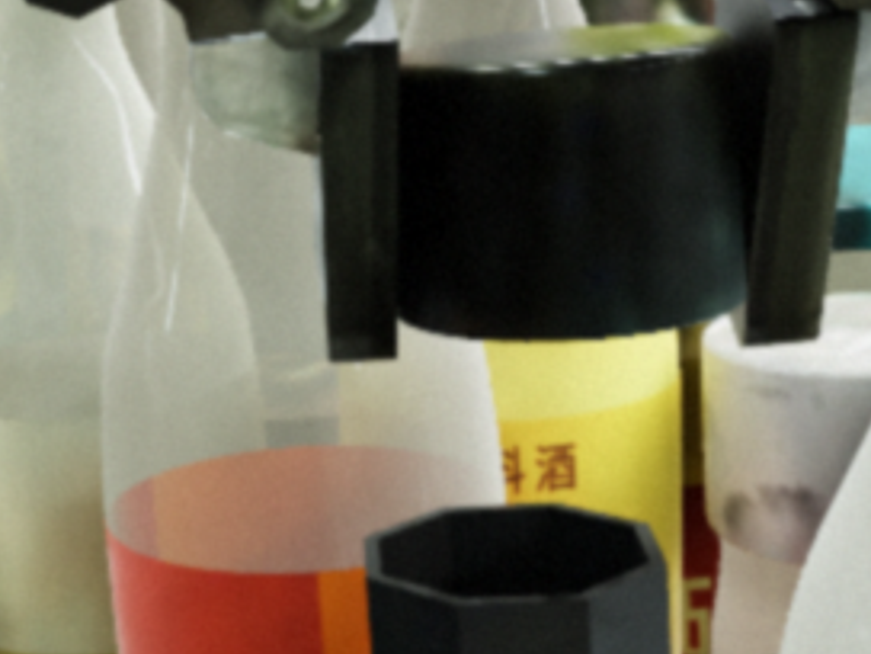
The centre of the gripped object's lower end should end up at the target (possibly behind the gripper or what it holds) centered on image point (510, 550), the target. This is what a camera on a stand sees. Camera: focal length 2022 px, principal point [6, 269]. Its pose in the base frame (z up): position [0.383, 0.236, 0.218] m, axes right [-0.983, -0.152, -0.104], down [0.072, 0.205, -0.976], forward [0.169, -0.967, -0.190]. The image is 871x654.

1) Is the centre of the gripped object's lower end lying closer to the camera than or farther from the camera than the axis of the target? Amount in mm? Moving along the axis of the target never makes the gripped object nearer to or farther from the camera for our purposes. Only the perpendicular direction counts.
Farther, 15.4 mm
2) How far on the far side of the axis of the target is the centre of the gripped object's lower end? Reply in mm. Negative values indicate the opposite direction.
15.4
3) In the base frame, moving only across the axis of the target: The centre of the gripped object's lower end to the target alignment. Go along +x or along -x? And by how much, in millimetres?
+x, 7.9 mm
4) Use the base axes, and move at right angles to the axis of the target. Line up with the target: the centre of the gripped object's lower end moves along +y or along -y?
+y
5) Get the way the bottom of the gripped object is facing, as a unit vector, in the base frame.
[0.00, 0.01, -1.00]
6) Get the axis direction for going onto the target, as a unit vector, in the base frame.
[0.00, 0.00, -1.00]
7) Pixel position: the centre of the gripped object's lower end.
[566, 301]
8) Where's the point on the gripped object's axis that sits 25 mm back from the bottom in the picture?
[552, 48]
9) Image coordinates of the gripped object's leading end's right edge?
[751, 292]
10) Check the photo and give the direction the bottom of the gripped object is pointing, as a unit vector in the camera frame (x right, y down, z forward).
[0.11, 0.98, 0.18]
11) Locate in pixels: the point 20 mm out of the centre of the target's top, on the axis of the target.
[497, 343]
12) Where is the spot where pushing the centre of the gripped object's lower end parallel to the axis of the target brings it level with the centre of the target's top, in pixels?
[577, 496]
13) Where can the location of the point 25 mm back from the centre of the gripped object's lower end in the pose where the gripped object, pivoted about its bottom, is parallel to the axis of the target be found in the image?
[553, 48]
